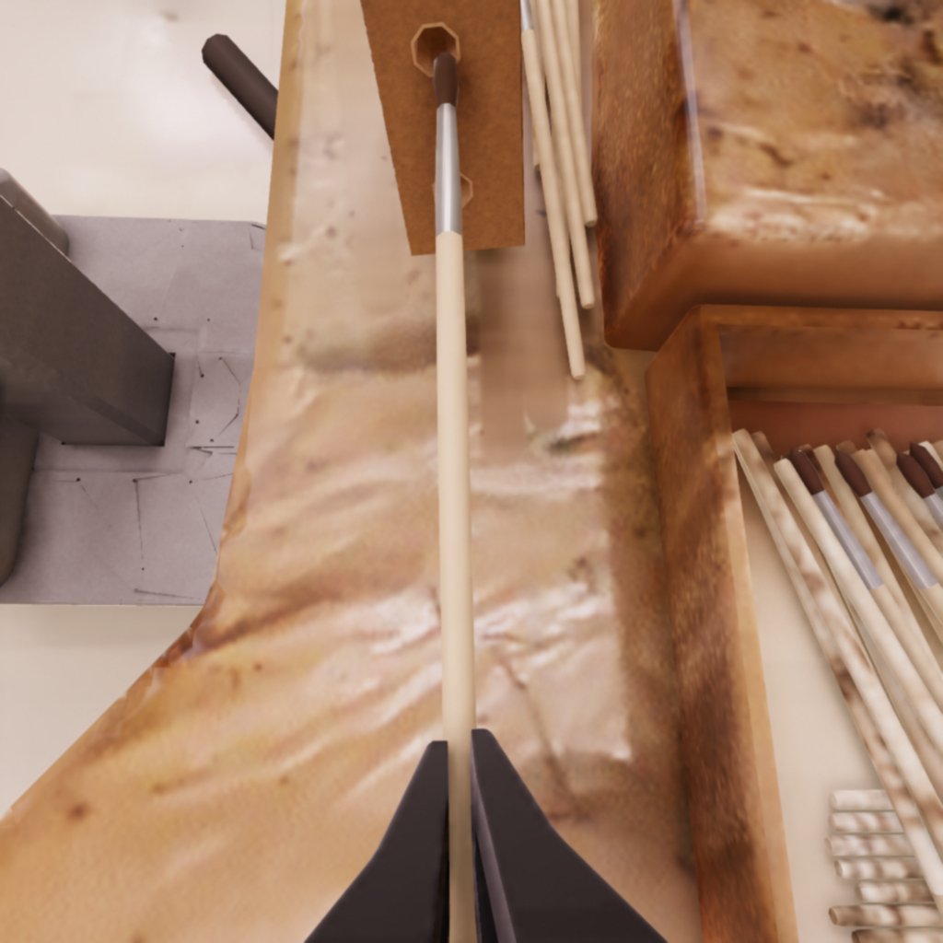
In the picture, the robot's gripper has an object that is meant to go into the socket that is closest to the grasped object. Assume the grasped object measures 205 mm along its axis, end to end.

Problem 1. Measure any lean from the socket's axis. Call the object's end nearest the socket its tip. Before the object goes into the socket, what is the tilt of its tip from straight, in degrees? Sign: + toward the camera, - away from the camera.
+17.7°
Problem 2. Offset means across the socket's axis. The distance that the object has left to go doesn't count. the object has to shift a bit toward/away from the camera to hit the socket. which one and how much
away, 1 mm
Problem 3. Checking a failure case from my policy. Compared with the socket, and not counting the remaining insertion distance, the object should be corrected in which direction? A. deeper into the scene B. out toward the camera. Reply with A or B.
A
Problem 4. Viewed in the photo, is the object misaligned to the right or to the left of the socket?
Right
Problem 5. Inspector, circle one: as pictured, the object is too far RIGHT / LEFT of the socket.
Right
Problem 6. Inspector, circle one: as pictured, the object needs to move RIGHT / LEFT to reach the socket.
Left
